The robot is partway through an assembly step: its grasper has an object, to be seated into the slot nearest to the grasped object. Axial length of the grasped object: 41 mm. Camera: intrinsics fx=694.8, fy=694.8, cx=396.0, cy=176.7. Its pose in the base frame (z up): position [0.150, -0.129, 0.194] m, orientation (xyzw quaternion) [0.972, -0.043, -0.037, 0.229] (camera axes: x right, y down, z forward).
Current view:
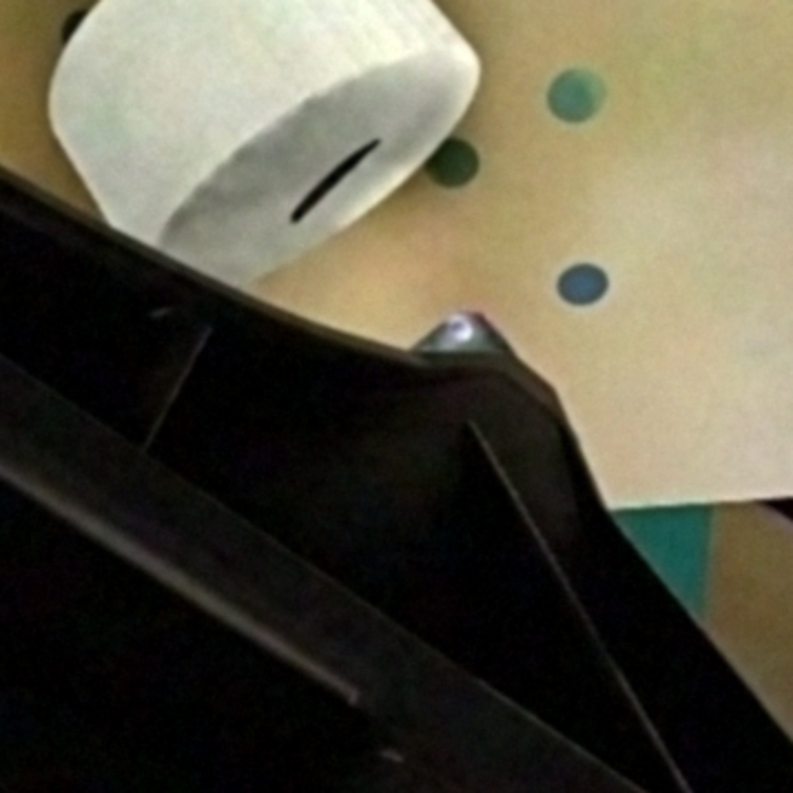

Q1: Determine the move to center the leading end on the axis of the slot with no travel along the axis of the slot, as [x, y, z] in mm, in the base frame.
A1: [0.5, 2.6, 2.6]
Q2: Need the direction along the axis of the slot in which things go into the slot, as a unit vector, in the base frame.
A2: [-0.55, 0.63, -0.54]
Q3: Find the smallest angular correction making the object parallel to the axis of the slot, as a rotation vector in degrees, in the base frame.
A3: [-1, -1, 0]
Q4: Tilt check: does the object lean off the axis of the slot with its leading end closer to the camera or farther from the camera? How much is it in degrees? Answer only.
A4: 1° closer
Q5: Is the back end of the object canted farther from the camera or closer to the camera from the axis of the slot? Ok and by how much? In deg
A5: 1° farther
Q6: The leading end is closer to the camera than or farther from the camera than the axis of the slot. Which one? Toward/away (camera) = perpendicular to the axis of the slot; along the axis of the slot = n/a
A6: Farther
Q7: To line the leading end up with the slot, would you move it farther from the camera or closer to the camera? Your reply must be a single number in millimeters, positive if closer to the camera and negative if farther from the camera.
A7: +3.7
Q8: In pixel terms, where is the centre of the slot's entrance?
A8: (327, 184)
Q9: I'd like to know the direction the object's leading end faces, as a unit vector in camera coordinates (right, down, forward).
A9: [-0.59, -0.77, 0.23]
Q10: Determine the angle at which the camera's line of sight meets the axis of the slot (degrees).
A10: 73
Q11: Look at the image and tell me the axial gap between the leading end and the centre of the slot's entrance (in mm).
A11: 32.9
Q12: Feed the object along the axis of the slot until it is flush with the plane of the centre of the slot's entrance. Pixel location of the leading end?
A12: (329, 190)
